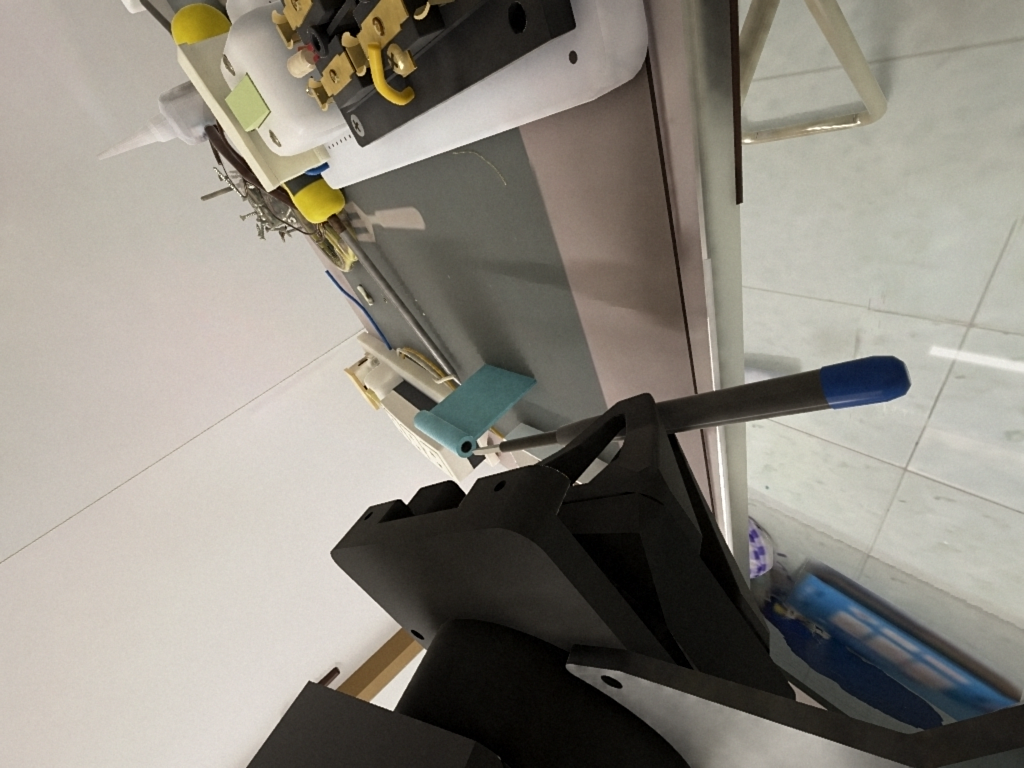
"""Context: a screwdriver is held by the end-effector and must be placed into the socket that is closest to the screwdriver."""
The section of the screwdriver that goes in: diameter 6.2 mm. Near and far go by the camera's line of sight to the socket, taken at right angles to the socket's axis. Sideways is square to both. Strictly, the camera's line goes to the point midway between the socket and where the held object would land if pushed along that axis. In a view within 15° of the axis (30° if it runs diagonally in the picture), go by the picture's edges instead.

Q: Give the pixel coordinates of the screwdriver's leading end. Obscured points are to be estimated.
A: (473, 452)
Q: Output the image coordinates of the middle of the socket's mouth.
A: (466, 447)
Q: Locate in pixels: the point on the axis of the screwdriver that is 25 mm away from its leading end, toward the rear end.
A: (499, 447)
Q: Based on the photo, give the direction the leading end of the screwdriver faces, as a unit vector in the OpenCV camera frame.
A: [-0.62, 0.22, 0.75]
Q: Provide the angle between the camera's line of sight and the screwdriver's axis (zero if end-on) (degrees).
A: 34
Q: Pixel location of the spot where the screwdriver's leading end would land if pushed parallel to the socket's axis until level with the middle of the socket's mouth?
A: (470, 450)
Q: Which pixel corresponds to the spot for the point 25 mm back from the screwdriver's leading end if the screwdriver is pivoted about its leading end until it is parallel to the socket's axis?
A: (498, 468)
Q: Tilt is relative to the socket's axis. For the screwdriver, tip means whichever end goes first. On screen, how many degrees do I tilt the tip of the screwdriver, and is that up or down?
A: 22°, up
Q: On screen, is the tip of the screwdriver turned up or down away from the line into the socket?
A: down
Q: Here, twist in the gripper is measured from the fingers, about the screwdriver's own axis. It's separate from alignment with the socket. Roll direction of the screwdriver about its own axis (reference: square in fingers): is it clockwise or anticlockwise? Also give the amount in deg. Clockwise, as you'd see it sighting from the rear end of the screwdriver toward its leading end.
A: 1° anticlockwise
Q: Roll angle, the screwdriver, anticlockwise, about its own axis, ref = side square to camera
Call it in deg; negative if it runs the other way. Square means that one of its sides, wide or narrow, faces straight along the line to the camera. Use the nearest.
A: 36
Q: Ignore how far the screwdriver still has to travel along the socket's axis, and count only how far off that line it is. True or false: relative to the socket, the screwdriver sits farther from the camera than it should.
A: True
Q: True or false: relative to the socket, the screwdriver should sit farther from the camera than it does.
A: False
